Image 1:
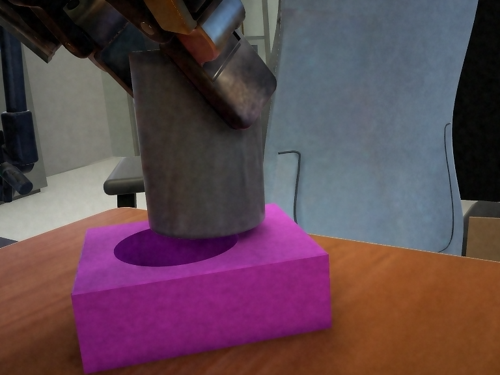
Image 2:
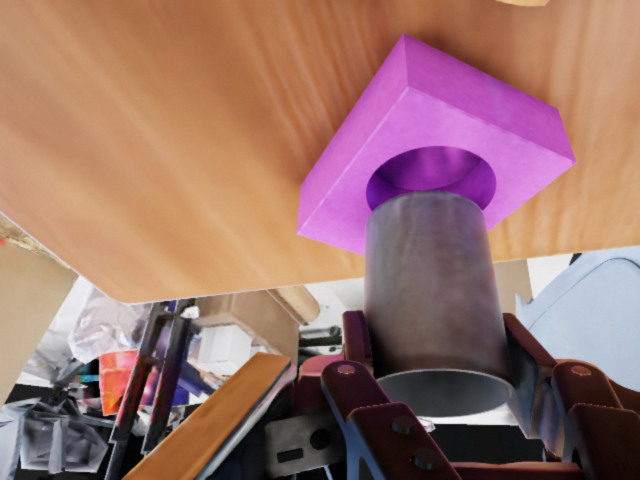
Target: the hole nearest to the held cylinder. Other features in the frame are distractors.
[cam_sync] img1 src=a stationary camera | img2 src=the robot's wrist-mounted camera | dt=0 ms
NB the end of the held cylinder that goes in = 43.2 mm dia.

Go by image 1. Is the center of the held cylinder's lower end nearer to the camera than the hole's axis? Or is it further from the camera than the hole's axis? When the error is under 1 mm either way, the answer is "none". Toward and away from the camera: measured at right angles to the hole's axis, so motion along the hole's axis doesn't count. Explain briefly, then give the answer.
Image 1: leading end at (207, 220), hole at (176, 242)
Image 2: leading end at (424, 228), hole at (429, 193)
Let g be the gap along the axis, d the offset away from image 1's camera, and s the offset to the right in image 1
s ≈ 11.9 mm
In image 1 it looks 6.7 mm out along the axis: 0.94 g + 0.33 d - 0.01 s = 6.7
In image 2 it looks -3.3 mm across the axis (right is positive): 0.72 d - 0.69 s = -3.3
Solving: g = 4.9 mm, d = 6.8 mm
So: further

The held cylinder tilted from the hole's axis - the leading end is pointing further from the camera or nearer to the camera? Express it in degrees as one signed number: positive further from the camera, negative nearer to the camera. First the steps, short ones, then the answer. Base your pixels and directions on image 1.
If it were straight, the held cylinder would be seen about 73° from end-on
It's seen about 73° from end-on
Its tail end leans 73 - 73 = 0°
So: 0

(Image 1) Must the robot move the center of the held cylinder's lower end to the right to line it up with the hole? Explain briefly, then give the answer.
Leading end at (207, 220), hole at (176, 242)
Gap along the axis ≈ 4.7 mm
Pushed straight in, it lands at (208, 232)
Its miss has a component of 32.9 px to the right
Scale that way ≈ 2.76 px/mm
Offset = 32.9 / 2.76 = 11.9 mm
So: no

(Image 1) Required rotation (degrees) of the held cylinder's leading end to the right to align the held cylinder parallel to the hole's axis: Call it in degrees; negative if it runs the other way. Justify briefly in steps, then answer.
Leading end at (207, 220)
30 mm back along its center line: (201, 139)
If it were straight, that would be at (199, 140)
The difference has a component of 1.3 px to the right
At about 2.81 px/mm, that's 1.3 / 2.81 = 0.5 mm
Its tail end leans asin(0.5 / 30) = 1° that way, so its leading end points to the left
So: 1
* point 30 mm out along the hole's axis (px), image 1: (167, 160)
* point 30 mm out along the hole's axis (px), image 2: (437, 265)
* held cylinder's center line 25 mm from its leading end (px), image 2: (428, 287)
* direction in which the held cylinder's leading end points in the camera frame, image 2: [0.06, -0.82, 0.57]
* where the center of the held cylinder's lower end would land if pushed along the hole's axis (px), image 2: (423, 217)
